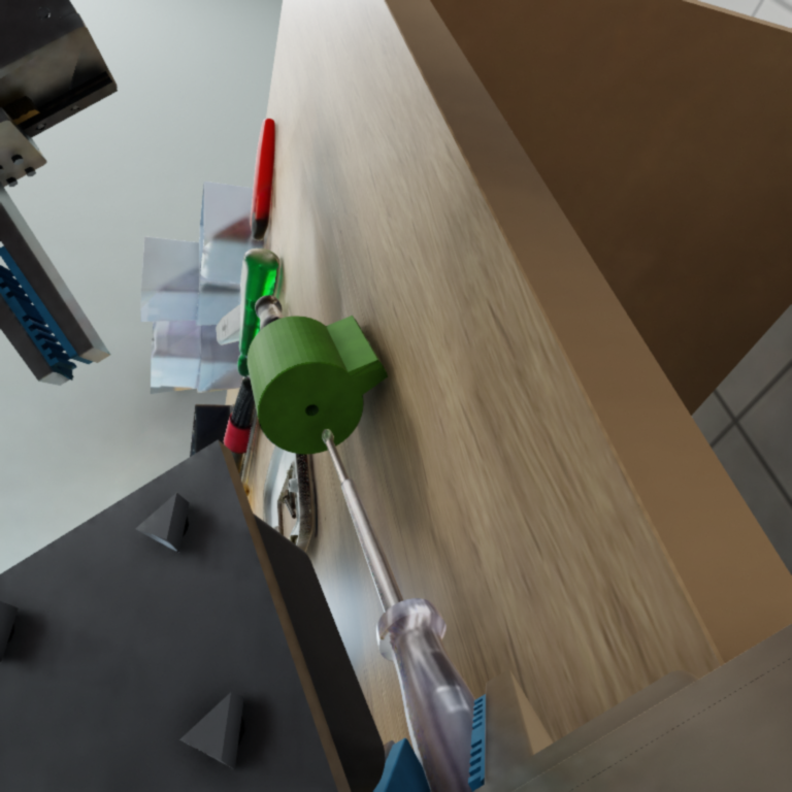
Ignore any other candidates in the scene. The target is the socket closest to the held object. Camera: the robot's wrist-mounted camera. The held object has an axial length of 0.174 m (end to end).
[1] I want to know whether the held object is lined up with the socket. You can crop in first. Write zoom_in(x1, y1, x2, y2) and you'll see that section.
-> zoom_in(270, 370, 380, 480)
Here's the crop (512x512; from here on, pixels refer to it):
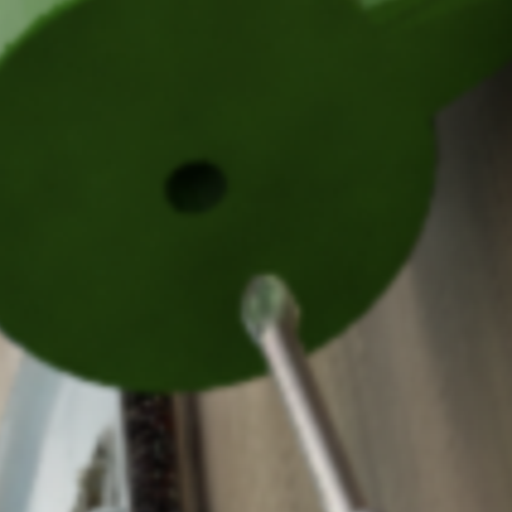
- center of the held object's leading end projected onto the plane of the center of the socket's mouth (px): (236, 215)
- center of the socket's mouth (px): (196, 188)

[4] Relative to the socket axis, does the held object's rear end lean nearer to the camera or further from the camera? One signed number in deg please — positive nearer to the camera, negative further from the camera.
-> -1
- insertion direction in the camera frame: [-0.28, -0.48, 0.83]
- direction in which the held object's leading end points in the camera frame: [-0.29, -0.48, 0.83]
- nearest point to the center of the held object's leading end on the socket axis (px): (221, 263)

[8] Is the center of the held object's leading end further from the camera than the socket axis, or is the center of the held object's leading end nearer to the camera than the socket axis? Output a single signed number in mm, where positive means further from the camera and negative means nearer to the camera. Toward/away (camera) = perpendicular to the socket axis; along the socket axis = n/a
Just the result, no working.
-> 3.8

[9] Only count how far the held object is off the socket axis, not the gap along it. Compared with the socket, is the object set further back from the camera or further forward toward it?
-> Further back
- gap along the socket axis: 11.9 mm
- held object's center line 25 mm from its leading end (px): (334, 473)
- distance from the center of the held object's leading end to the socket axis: 4.4 mm
